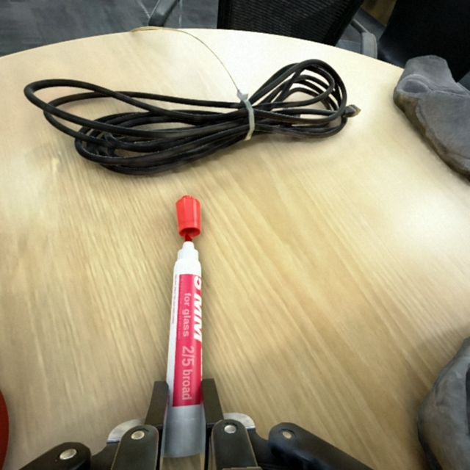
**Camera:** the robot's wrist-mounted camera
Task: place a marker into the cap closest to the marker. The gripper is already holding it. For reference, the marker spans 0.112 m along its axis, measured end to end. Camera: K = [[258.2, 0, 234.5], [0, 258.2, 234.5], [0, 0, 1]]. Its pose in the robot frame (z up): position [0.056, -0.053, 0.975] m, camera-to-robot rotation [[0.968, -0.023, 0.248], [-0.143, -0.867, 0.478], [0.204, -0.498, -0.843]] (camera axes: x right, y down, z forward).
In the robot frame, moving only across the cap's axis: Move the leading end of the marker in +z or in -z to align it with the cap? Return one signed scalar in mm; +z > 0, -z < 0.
-2.3
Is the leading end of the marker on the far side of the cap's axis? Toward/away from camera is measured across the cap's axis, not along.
no
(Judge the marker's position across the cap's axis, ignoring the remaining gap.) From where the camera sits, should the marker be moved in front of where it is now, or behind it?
behind
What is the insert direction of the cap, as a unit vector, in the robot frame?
[0.00, 1.00, 0.00]
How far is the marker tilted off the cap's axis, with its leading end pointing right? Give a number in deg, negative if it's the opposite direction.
+5
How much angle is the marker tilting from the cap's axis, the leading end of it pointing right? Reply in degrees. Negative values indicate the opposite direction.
+5
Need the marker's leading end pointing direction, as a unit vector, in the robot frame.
[0.08, 1.00, -0.03]
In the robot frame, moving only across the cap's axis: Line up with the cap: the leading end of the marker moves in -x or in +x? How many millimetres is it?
1.7 mm +x
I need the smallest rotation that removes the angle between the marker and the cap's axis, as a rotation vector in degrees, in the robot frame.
[2, 0, 5]
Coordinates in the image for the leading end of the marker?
[187, 235]
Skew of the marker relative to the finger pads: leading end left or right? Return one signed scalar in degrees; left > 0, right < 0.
+1
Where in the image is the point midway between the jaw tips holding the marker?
[183, 401]
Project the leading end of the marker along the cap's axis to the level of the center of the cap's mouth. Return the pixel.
[187, 230]
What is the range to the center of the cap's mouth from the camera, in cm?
17.8 cm
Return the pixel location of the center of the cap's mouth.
[189, 232]
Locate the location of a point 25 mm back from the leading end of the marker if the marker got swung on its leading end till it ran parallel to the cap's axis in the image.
[189, 270]
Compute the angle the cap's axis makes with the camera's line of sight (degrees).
60
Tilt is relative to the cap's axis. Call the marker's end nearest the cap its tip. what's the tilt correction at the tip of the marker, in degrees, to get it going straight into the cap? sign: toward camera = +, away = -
+2°
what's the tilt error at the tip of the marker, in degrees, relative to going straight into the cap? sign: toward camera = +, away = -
-2°
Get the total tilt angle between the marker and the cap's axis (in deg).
5
